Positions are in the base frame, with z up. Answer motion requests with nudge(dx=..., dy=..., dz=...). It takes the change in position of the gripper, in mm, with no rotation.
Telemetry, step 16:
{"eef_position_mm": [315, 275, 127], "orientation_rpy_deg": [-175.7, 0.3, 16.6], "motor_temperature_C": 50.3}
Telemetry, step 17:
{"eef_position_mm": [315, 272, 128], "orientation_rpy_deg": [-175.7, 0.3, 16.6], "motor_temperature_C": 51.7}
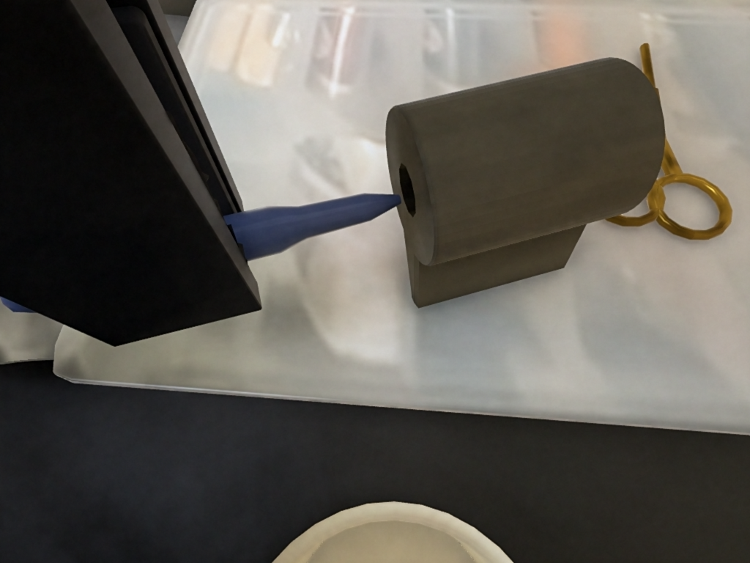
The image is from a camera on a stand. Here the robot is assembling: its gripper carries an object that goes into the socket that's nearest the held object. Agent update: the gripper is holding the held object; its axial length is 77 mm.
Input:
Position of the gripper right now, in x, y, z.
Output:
[315, 272, 128]

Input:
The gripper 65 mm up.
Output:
nudge(dx=0, dy=0, dz=65)
